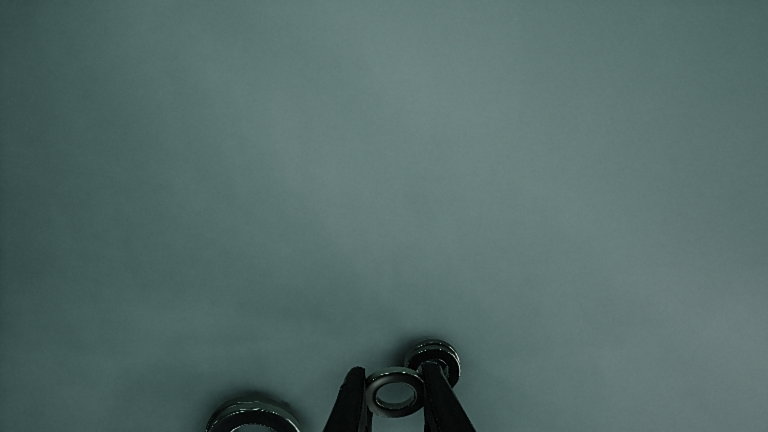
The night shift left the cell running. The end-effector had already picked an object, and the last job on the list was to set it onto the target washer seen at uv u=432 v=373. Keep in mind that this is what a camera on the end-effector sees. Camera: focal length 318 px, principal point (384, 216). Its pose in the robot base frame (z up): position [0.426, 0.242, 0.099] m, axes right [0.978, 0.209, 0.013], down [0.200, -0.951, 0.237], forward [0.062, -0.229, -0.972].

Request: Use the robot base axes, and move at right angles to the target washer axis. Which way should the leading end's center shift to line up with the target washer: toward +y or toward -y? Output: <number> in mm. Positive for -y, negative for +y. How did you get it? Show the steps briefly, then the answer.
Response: Move to the right ≈ 12.7 mm, along [0.94, 0.35, 0.00]
Move further from the camera ≈ 10.0 mm, along [0.35, -0.94, 0.00]
y: 12.7 × 0.35 + 10.0 × -0.94 = -5.0 mm
=> 5.0
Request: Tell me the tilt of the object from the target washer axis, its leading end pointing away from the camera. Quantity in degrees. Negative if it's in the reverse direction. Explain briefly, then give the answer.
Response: Leading end at (394, 390)
10 mm back along its center line: (397, 425)
If it were straight, that would be at (396, 420)
The difference has a component of 5.9 px further from the camera
At about 3.15 px/mm, that's 5.9 / 3.15 = 1.9 mm
Its back end leans asin(1.9 / 10) = 11° that way, so its leading end points nearer to the camera
=> -11
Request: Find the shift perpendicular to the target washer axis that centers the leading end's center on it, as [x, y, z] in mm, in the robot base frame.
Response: [15.4, -4.9, 0.0]
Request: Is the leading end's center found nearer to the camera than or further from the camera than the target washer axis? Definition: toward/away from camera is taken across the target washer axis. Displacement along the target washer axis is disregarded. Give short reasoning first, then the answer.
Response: Leading end at (394, 390), target washer at (432, 373)
Gap along the axis ≈ 16.3 mm
Pushed straight on, it lands at (392, 353)
Its miss has a component of 25.0 px nearer to the camera
Scale that way ≈ 2.51 px/mm
Offset = 25.0 / 2.51 = 10.0 mm
=> Nearer
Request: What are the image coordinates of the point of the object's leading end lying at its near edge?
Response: (390, 366)
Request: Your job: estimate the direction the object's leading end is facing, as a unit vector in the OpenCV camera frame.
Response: [-0.03, -0.41, 0.91]
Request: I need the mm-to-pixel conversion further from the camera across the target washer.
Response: 2.5
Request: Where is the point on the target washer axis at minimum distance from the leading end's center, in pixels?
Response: (441, 412)
